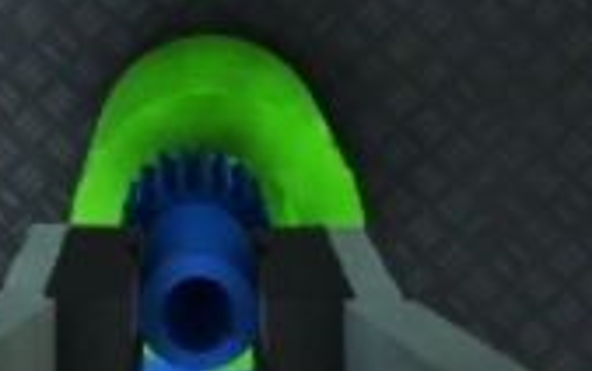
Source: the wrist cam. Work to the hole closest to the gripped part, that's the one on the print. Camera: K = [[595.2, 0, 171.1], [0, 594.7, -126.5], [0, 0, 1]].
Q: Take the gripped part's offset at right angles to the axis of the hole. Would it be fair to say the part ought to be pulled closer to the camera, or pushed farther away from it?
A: pushed

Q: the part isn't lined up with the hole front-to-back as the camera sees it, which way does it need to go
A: back, away from the camera

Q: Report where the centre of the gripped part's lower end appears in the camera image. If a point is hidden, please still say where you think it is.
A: [195, 213]

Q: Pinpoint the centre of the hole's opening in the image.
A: [217, 234]

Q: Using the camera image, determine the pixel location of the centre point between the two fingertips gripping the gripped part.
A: [196, 272]

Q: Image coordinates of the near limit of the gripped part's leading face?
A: [191, 142]

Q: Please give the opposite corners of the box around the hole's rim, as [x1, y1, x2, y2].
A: [136, 156, 297, 312]

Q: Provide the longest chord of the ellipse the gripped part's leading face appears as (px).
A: 144 px

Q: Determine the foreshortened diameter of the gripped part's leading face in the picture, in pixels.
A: 139 px

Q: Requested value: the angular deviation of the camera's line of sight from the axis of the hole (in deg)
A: 33°

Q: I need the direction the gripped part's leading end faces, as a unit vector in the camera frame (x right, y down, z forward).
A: [0.02, -0.03, 1.00]

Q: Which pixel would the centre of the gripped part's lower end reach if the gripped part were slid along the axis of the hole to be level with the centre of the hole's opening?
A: [194, 189]
